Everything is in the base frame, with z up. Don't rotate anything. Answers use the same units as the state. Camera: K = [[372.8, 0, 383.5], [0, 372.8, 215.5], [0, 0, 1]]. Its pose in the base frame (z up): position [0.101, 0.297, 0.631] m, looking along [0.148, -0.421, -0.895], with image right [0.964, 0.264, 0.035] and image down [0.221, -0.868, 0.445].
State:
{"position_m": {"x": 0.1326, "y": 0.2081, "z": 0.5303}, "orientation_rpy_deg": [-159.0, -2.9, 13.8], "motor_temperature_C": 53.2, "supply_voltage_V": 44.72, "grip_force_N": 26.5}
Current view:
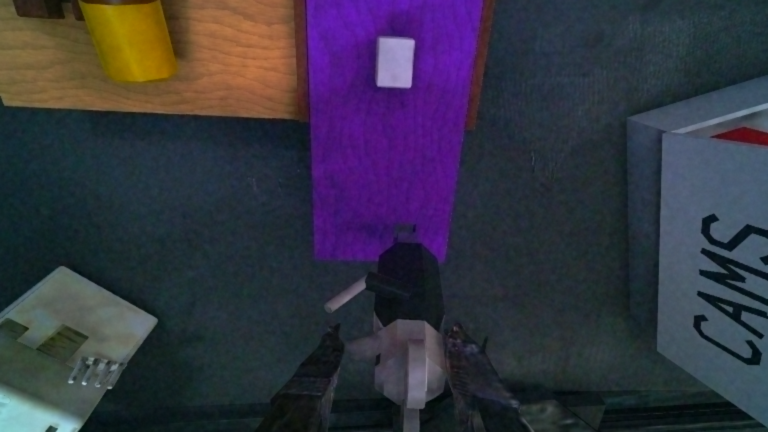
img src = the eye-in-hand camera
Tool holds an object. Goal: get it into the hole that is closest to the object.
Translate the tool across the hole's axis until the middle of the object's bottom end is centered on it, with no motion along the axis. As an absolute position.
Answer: {"x": 0.1335, "y": 0.2036, "z": 0.5303}
